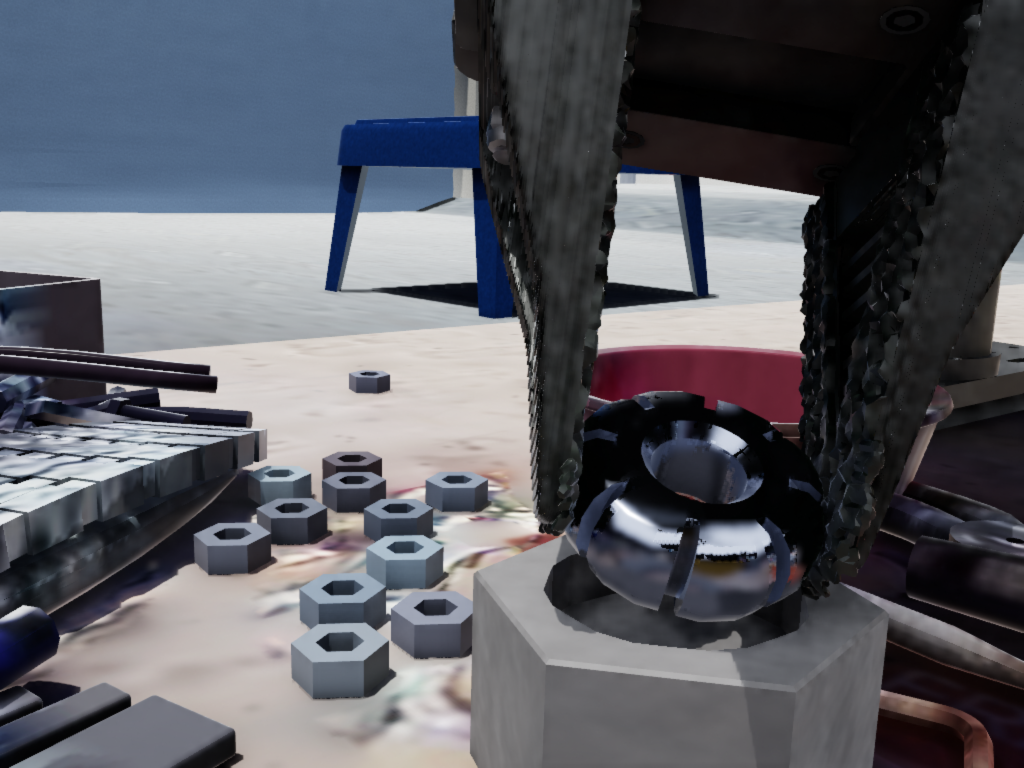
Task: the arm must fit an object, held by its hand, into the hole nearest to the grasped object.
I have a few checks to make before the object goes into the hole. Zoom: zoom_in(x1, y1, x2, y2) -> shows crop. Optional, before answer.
zoom_in(430, 260, 930, 760)
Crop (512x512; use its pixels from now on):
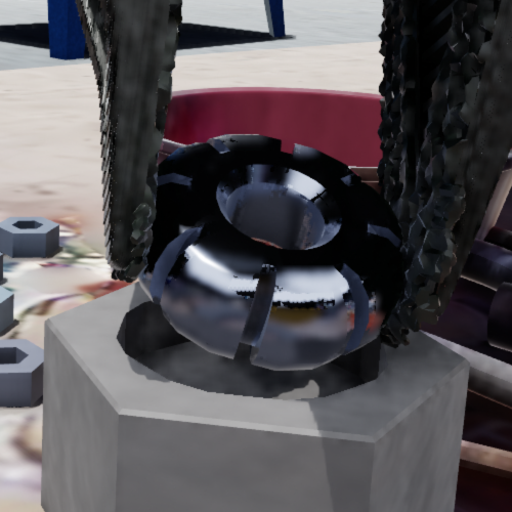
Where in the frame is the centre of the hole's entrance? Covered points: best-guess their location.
[250, 337]
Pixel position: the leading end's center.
[254, 280]
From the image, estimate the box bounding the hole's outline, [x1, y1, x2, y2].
[116, 289, 387, 400]
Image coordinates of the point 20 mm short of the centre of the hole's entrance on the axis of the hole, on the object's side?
[257, 212]
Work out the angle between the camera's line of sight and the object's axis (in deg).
47°
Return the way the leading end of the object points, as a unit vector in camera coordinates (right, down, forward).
[-0.13, 0.79, 0.60]
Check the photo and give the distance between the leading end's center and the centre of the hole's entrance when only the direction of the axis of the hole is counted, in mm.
9.3 mm
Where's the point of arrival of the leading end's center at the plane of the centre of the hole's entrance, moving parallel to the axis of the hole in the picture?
[250, 337]
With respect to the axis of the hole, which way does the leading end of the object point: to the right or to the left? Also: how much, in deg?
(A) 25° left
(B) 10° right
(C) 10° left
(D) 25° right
C
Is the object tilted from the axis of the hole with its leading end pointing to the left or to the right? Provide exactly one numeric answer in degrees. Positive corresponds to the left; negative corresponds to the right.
10
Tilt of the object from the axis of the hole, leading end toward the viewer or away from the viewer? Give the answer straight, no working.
away
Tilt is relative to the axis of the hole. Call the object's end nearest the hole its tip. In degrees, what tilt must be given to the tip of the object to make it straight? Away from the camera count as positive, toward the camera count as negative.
-24°
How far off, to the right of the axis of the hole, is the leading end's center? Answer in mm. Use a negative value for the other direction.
0.1
